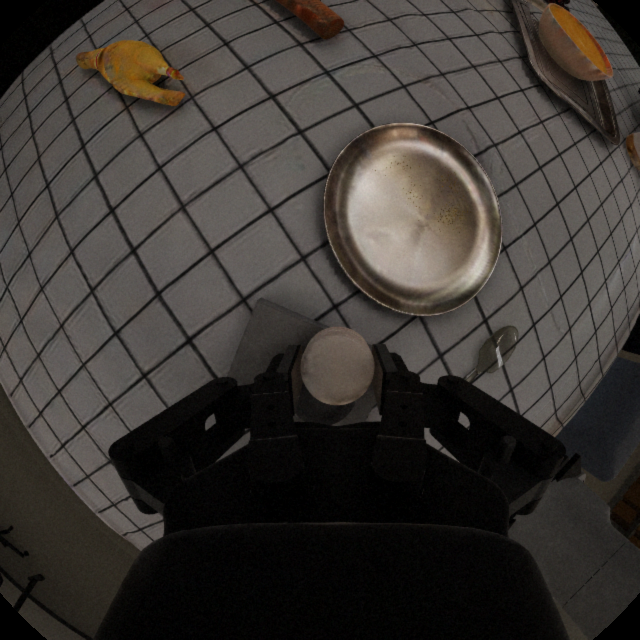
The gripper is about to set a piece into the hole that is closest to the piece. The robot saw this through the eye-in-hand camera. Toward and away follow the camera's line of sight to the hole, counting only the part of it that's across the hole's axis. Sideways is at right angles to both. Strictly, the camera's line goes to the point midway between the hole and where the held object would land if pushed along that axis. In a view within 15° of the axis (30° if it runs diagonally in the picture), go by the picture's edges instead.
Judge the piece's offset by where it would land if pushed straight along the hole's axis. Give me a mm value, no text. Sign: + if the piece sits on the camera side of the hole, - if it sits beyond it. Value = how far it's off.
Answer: 20.1
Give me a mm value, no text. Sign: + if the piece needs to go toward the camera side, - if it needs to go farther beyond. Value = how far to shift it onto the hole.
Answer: -20.1
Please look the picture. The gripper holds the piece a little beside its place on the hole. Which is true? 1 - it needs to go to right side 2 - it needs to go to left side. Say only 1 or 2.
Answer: 2
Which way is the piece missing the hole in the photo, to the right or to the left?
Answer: It's missing it to the right.
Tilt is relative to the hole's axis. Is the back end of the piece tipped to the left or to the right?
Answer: left
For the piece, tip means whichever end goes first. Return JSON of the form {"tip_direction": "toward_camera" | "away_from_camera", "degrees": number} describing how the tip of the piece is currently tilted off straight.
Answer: {"tip_direction": "away_from_camera", "degrees": 4}
